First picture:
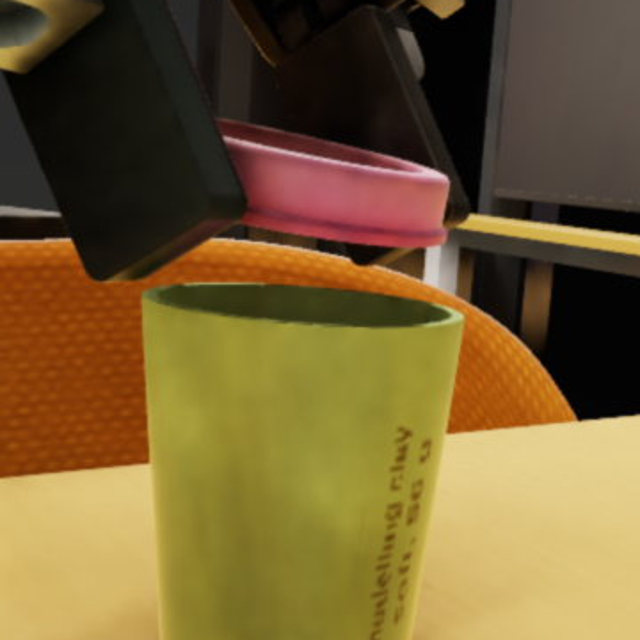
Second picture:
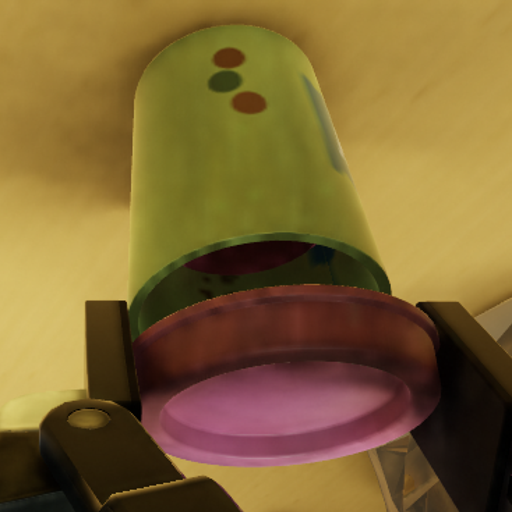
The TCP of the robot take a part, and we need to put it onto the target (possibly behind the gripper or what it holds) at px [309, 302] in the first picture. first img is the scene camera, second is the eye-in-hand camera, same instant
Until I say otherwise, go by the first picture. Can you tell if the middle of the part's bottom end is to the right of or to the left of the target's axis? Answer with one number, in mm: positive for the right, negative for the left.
-5
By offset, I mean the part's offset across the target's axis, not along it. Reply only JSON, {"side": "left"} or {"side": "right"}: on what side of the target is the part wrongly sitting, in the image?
{"side": "left"}
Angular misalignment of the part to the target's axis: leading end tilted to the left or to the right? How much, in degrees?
Left, 6 deg
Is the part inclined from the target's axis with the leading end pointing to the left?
Yes
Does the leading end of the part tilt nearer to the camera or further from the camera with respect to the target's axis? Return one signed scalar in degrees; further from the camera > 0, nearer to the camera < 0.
5
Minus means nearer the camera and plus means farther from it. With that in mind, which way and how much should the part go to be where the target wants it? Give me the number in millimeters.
-4 mm
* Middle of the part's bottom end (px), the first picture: (278, 206)
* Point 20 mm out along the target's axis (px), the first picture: (318, 161)
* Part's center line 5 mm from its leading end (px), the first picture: (284, 172)
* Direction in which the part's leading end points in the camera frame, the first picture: [-0.22, 0.95, 0.22]
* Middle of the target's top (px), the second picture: (258, 318)
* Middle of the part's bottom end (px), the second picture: (277, 361)
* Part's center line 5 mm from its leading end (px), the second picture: (280, 390)
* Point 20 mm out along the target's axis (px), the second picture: (273, 420)
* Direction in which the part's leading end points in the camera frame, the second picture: [-0.03, -0.89, 0.46]
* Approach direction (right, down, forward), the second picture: [-0.04, -0.82, 0.57]
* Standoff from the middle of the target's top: 13 mm
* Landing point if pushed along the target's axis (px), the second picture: (266, 294)
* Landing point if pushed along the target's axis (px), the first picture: (273, 296)
